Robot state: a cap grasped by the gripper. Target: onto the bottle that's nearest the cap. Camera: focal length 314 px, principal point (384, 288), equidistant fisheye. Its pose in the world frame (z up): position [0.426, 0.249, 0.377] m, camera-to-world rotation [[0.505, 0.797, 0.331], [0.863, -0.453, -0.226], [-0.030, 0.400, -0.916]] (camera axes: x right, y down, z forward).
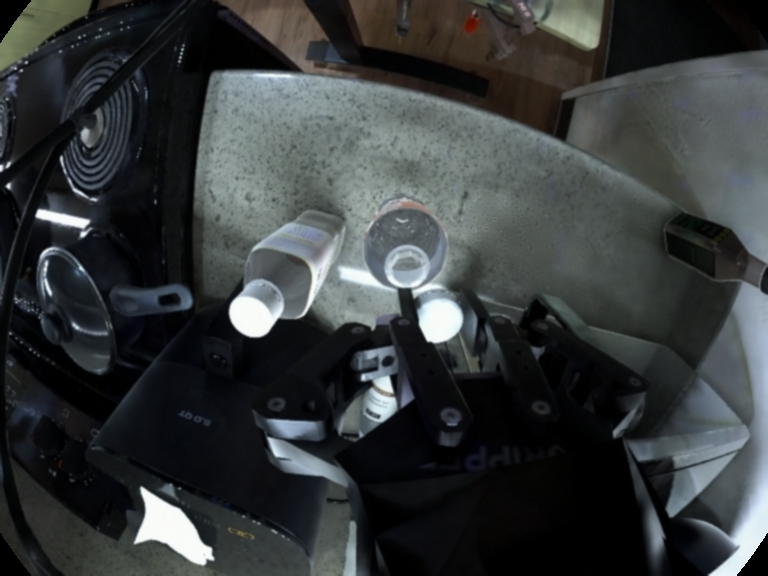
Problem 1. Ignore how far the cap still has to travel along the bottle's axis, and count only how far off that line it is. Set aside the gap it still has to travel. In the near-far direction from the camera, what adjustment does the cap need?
Move it nearer the camera.
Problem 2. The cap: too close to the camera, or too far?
Too far
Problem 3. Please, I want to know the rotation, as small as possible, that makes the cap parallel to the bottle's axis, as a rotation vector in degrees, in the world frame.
[2, -4, 0]
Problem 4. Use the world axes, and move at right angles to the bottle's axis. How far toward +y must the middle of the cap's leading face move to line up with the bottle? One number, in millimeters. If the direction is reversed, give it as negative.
-6.1
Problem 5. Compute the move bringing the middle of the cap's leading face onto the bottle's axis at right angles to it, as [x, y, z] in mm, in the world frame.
[-17.0, -6.1, 0.0]
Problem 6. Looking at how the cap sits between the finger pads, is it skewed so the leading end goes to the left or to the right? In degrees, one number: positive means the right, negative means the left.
-0.7
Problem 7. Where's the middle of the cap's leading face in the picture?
(434, 311)
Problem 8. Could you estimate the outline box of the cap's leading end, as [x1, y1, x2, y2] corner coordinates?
[408, 287, 459, 332]
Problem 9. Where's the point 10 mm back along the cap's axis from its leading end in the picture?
(437, 320)
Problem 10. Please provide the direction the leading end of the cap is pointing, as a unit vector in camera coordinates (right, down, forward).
[-0.03, -0.44, 0.90]
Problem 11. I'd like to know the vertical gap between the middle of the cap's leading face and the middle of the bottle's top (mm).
28.5
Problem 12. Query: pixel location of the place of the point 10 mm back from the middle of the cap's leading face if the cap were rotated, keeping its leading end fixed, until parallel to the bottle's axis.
(436, 320)
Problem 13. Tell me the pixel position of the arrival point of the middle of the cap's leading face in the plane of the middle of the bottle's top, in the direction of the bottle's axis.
(429, 289)
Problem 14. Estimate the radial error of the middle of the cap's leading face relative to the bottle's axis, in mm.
18.0
